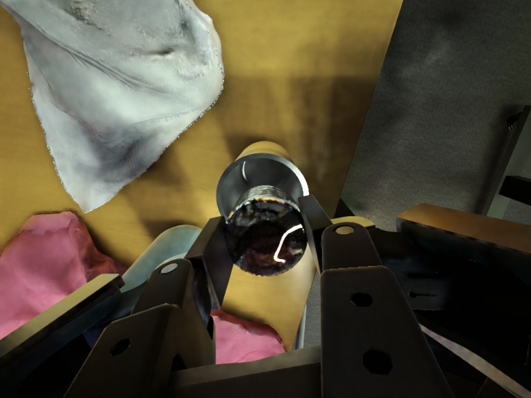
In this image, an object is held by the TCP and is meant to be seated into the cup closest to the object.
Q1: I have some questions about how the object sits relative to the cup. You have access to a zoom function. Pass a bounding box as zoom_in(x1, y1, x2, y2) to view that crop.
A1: zoom_in(170, 130, 340, 300)
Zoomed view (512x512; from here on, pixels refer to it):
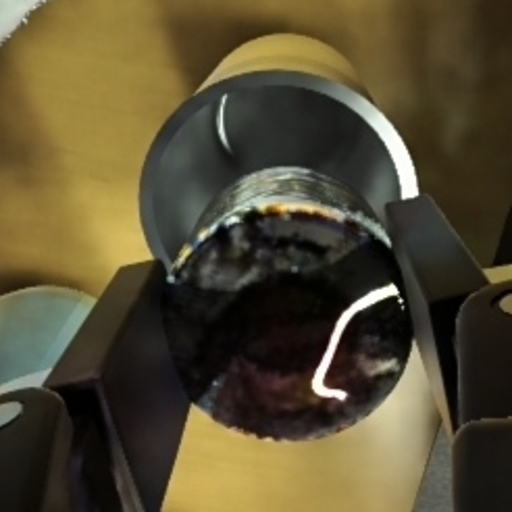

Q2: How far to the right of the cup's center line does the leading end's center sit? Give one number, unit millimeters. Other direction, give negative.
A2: 3

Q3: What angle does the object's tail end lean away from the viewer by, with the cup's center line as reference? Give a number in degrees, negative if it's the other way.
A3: -6.3

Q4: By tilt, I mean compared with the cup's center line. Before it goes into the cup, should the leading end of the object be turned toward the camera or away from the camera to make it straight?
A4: toward

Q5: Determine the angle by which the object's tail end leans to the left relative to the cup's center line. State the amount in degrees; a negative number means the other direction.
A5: -0.4

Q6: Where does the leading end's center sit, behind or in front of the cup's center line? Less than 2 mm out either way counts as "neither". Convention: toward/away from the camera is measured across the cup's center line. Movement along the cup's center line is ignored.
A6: behind

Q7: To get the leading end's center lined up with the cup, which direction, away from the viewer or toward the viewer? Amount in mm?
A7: toward, 5 mm

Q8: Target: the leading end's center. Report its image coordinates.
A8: (288, 265)

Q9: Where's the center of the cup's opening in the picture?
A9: (277, 208)

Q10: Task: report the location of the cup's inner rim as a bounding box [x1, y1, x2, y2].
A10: [153, 84, 402, 317]

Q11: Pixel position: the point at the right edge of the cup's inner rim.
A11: (402, 215)

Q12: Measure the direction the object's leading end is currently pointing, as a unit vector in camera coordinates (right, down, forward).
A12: [0.00, -0.25, 0.97]

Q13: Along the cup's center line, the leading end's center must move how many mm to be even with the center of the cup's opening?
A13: 17 mm

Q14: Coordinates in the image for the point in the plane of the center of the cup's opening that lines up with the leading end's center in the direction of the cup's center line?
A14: (289, 230)
